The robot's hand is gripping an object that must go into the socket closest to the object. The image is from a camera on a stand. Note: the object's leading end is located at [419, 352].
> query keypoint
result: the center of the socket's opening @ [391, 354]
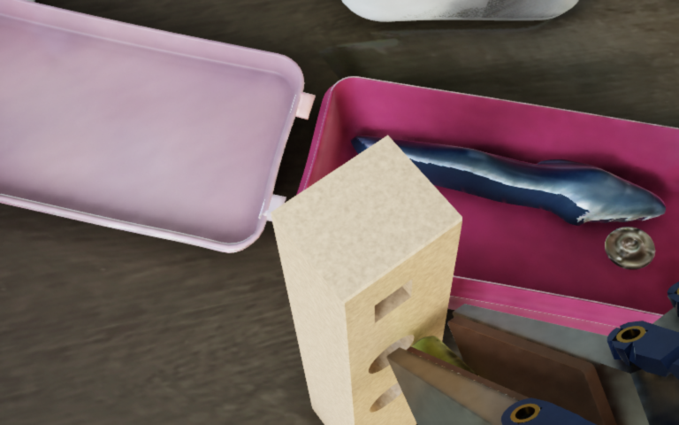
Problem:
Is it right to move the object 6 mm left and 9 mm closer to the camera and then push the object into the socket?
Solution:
Not yet. Swing the object's back end 5.3 deg left and 15.3 deg farther from the camera, pivoting on its leading end. Then make that move, and push it straight in.
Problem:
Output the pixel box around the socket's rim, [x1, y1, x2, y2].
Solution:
[368, 335, 414, 373]
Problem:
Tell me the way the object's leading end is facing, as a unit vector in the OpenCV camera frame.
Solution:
[-0.58, -0.53, 0.61]
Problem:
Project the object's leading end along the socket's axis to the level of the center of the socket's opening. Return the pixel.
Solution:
[414, 346]
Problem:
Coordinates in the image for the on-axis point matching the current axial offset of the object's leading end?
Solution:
[396, 360]
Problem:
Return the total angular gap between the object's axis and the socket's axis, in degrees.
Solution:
16.2 deg
